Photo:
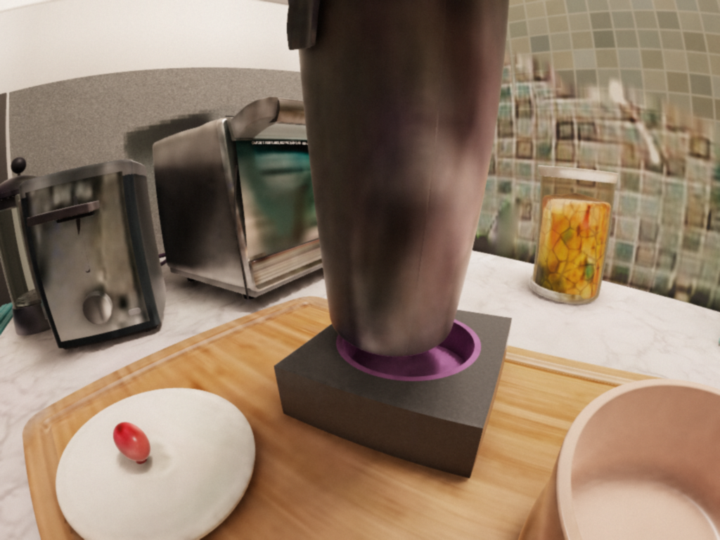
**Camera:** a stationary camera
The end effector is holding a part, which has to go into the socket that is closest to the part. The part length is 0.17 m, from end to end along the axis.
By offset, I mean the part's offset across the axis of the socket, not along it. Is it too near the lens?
No
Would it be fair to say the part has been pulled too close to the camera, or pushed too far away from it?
pushed
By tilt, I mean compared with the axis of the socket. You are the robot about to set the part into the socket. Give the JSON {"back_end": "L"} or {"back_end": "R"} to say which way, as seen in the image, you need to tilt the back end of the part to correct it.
{"back_end": "L"}
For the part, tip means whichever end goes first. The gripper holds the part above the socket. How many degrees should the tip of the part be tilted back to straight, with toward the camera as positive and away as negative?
+14°
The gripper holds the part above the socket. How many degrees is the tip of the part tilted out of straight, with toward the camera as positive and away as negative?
-14°
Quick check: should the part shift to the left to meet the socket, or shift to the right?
It should shift to the right.
